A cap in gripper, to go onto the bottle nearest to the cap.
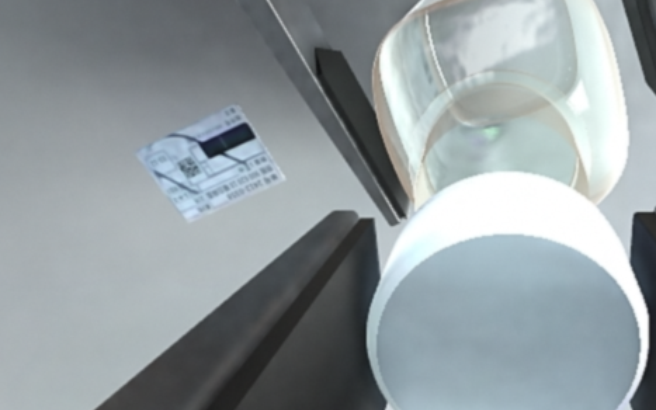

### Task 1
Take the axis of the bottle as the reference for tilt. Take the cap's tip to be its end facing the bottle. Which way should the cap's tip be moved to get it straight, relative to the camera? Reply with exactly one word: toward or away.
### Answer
toward

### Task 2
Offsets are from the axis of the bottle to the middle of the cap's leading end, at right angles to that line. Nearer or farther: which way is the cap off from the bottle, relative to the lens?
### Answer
Farther
